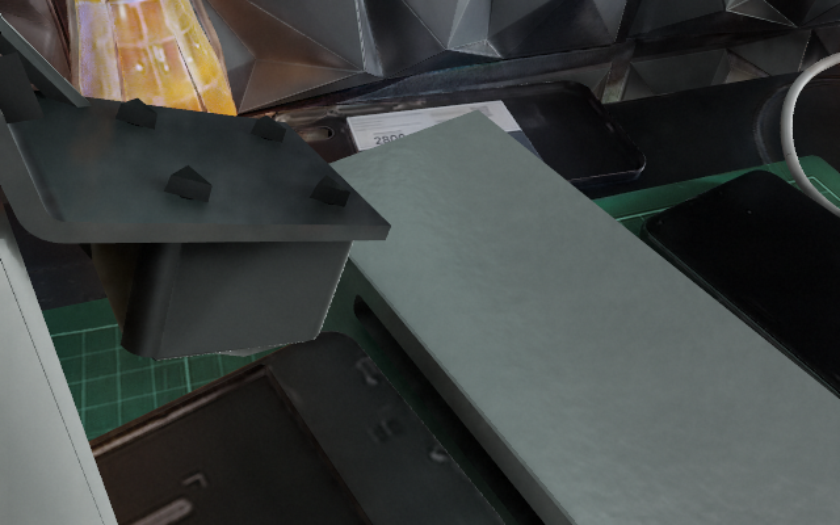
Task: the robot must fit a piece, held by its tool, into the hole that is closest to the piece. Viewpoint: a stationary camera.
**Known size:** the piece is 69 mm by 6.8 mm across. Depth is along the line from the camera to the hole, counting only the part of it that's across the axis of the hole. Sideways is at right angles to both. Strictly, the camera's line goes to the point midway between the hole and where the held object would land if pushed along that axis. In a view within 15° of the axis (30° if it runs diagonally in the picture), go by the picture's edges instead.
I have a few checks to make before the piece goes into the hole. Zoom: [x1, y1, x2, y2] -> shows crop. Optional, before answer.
[260, 95, 690, 525]
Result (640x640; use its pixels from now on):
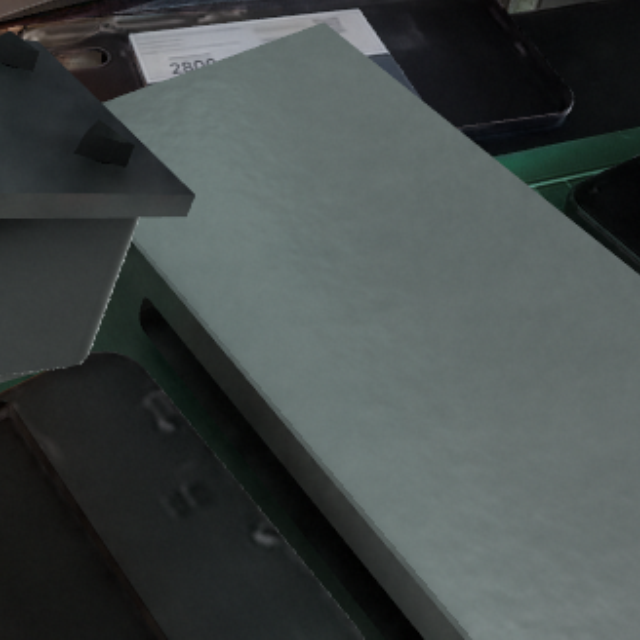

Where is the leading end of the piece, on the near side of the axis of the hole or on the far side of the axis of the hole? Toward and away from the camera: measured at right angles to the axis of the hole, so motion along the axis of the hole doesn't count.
Far side

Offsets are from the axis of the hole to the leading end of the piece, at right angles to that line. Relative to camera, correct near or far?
Near

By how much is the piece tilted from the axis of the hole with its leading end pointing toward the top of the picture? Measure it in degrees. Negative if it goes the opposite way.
0

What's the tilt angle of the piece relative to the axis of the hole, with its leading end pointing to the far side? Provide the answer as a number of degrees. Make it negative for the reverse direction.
0

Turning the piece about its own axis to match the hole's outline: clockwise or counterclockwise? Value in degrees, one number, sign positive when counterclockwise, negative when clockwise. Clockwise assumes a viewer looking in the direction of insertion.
-5

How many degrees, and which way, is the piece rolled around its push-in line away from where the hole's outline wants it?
5° counterclockwise.

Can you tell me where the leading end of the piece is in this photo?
[246, 490]

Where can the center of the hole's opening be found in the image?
[276, 478]

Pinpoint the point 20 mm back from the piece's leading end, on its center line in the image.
[122, 564]

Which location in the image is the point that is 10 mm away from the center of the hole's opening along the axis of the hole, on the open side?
[215, 515]

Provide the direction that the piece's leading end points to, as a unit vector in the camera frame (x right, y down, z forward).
[0.82, -0.39, 0.42]

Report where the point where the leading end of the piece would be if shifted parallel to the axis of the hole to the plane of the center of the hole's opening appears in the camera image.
[261, 481]

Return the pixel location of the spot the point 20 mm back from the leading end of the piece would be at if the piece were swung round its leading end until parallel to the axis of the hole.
[122, 565]
